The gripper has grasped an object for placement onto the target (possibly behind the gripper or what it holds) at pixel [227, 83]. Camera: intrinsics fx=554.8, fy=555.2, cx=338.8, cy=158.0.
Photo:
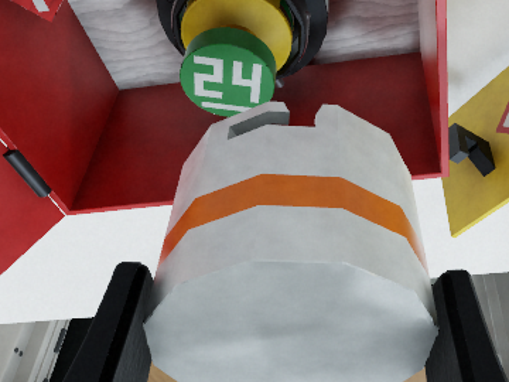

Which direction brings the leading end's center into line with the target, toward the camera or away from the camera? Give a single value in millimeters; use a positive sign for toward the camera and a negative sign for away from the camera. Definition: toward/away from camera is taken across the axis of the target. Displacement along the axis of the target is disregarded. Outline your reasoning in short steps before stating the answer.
Leading end at (297, 190), target at (227, 83)
Gap along the axis ≈ 51.8 mm
Pushed straight on, it lands at (304, 74)
Its miss has a component of 20.1 px toward the camera
Scale that way ≈ 2.22 px/mm
Offset = 20.1 / 2.22 = 9.1 mm
Answer: -9.1

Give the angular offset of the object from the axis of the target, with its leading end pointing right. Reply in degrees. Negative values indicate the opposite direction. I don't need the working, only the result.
-1

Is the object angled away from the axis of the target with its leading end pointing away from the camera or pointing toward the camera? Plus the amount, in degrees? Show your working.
Leading end at (297, 190)
30 mm back along its center line: (295, 279)
If it were straight, that would be at (291, 284)
The difference has a component of 5.9 px toward the camera
At about 2.14 px/mm, that's 5.9 / 2.14 = 2.8 mm
Its rear end leans asin(2.8 / 30) = 5° that way, so its leading end points away from the camera
Answer: away, 5°
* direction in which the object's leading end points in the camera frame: [-0.03, -0.67, 0.74]
